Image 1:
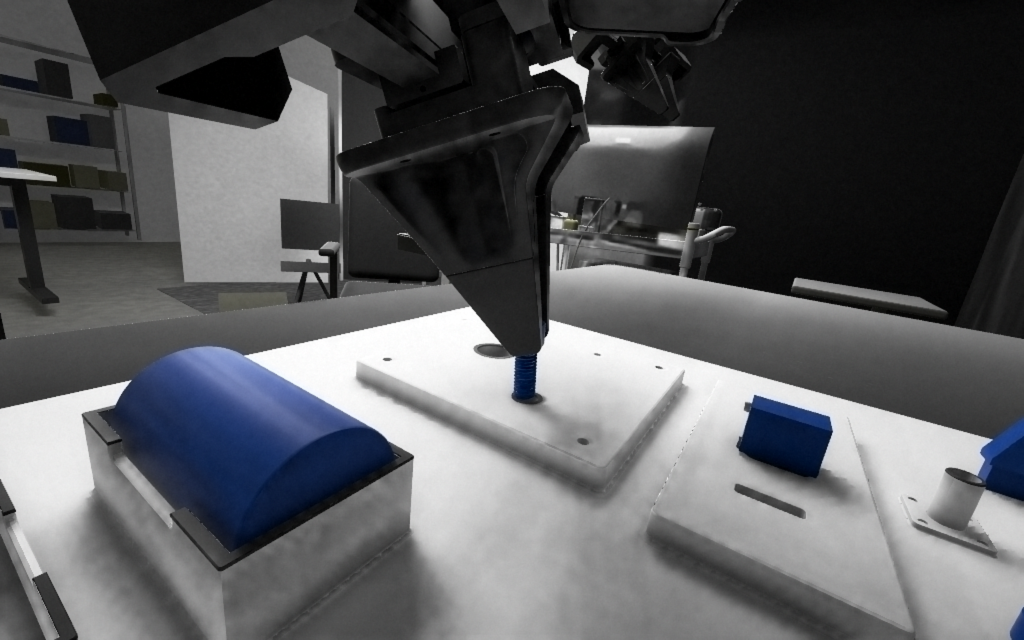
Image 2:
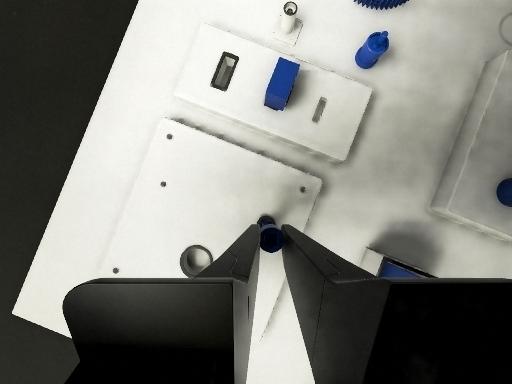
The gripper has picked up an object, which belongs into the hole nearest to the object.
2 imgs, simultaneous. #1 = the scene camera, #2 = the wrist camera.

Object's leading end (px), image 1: (524, 395)
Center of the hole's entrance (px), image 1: (526, 396)
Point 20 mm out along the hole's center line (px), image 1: (533, 346)
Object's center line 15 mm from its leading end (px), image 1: (525, 357)
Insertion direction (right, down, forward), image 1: [-0.11, 0.96, 0.26]
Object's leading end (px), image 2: (267, 226)
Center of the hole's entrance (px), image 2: (266, 225)
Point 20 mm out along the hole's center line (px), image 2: (267, 230)
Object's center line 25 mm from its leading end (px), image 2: (270, 238)
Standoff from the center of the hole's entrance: 0.9 mm
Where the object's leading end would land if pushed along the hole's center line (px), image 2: (267, 226)
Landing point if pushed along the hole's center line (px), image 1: (523, 397)
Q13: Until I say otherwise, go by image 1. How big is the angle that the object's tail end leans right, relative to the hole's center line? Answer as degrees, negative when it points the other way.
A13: -4.5
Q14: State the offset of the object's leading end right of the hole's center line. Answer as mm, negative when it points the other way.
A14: -1.0
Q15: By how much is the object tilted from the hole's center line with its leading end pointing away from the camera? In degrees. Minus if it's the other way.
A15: 0.5
